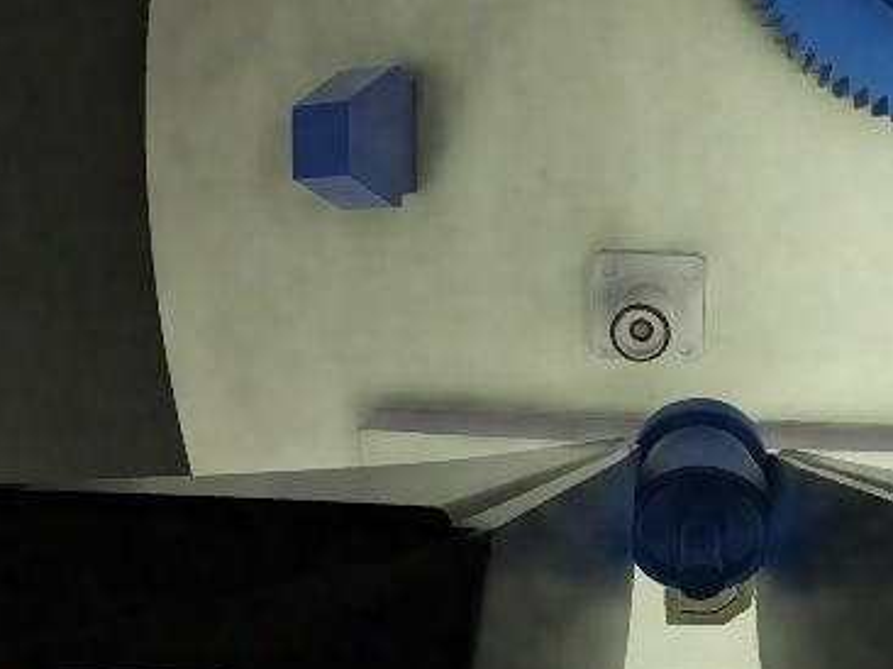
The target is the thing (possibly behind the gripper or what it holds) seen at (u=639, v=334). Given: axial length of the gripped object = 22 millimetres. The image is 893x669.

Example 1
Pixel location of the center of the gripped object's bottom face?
(698, 459)
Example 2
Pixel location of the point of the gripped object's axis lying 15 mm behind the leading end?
(700, 533)
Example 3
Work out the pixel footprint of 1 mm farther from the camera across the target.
7.0
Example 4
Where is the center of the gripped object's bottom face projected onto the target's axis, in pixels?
(621, 397)
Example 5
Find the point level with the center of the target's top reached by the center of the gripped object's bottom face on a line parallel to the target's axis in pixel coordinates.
(698, 383)
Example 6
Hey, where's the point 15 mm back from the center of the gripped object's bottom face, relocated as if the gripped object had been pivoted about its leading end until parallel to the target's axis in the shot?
(699, 533)
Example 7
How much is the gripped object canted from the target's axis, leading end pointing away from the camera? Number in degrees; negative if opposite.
0
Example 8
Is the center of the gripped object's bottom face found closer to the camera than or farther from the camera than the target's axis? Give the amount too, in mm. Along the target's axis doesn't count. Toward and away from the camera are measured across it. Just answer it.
6 mm farther
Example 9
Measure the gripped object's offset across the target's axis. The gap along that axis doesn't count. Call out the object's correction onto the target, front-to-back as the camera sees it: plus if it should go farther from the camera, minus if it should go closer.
-6 mm
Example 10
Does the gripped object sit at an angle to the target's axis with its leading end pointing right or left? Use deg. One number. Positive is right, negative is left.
0
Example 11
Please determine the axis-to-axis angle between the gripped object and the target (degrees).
0
